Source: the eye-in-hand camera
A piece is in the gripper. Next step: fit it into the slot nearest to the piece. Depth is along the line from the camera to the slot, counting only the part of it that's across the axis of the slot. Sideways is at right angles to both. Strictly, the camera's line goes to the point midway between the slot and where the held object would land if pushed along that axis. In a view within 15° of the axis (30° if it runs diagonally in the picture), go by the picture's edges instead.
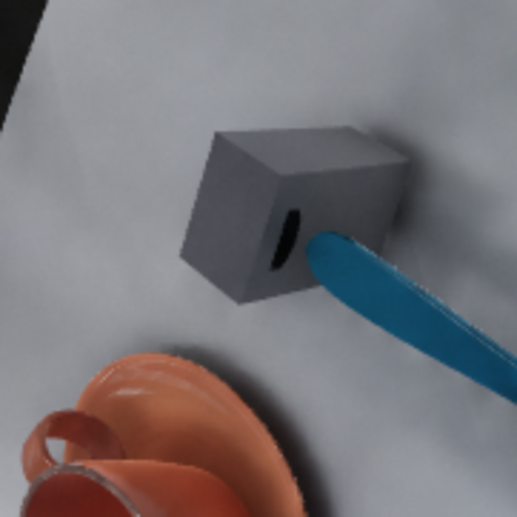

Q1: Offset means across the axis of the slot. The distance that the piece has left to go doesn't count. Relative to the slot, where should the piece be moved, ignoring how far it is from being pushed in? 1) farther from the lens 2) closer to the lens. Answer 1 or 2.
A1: 2
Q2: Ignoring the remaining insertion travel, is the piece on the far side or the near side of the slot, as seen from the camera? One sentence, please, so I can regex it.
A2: It is on the far side.
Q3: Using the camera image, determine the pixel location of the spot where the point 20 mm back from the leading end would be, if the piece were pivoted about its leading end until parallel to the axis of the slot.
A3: (384, 292)
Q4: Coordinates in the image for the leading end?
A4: (311, 243)
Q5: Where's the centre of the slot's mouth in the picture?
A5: (287, 239)
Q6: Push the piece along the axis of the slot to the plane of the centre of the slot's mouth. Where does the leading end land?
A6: (298, 235)
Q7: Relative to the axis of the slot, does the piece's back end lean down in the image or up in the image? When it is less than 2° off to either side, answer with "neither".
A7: neither
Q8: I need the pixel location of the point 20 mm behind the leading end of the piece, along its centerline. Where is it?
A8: (385, 292)
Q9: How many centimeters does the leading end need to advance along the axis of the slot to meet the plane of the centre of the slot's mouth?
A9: 0.36 cm
